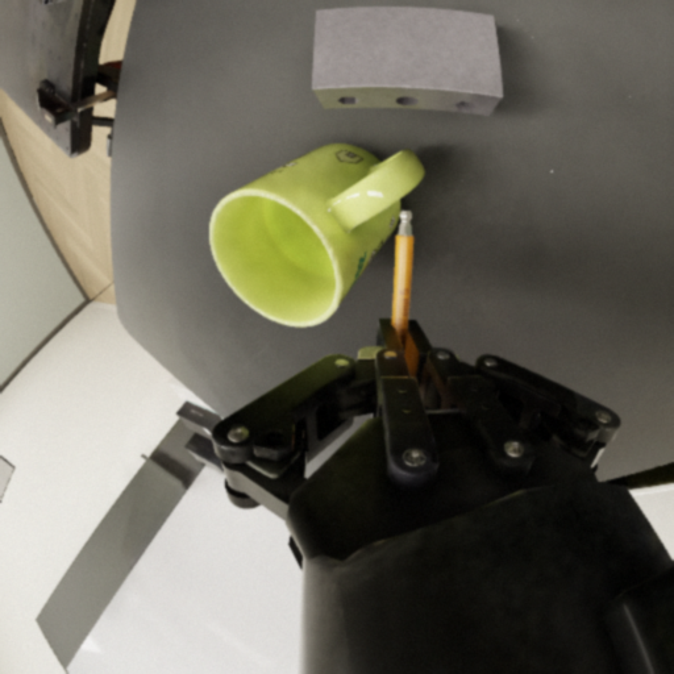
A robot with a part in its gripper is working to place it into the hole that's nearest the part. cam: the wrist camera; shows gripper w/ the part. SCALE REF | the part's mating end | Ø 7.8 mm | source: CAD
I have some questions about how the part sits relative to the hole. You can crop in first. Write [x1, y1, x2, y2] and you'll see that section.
[260, 50, 510, 300]
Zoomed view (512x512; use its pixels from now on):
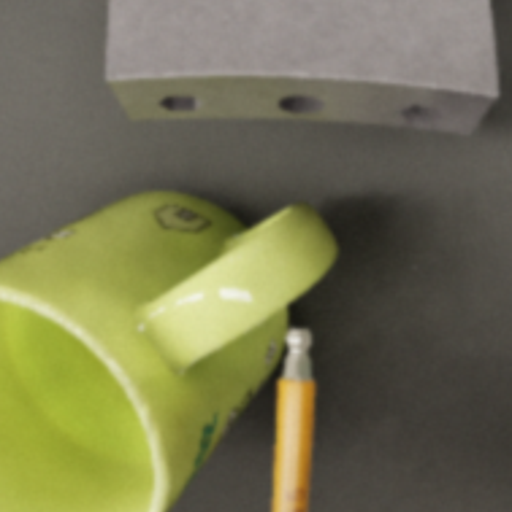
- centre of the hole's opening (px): (301, 104)
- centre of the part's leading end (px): (298, 328)
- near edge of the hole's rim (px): (301, 95)
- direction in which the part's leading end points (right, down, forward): [0.00, -0.93, -0.37]
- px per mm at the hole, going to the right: 4.7
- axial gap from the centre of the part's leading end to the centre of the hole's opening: 51.1 mm
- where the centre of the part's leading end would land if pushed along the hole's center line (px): (301, 107)
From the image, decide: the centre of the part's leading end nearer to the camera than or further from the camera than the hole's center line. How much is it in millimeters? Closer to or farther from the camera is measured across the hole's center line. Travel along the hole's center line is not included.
further, 1.5 mm
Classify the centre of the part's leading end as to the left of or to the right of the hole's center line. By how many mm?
left, 0.1 mm
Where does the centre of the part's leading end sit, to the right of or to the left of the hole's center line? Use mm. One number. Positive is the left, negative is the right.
0.1
